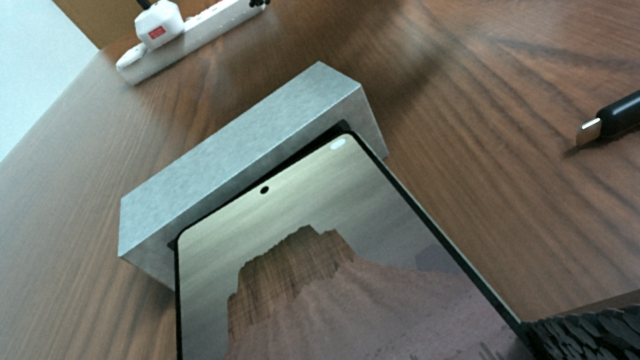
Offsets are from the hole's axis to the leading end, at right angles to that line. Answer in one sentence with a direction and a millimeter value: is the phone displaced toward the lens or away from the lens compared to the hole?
It is displaced 4.9 mm toward the lens.
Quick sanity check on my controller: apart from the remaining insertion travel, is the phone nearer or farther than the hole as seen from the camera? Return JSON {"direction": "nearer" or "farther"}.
{"direction": "nearer"}
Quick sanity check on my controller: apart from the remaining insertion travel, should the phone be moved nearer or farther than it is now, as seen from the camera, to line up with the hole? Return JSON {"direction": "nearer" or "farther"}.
{"direction": "farther"}
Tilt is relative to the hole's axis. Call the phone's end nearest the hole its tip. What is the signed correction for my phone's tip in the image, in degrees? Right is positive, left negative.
-6°
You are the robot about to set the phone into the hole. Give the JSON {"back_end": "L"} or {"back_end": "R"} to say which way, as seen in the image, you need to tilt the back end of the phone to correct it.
{"back_end": "R"}
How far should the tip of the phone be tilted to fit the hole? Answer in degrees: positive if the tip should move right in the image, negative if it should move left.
-6°
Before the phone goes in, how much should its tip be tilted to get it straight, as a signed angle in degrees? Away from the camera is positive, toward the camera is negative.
+3°
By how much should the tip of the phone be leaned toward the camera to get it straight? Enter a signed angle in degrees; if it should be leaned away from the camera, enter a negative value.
-3°
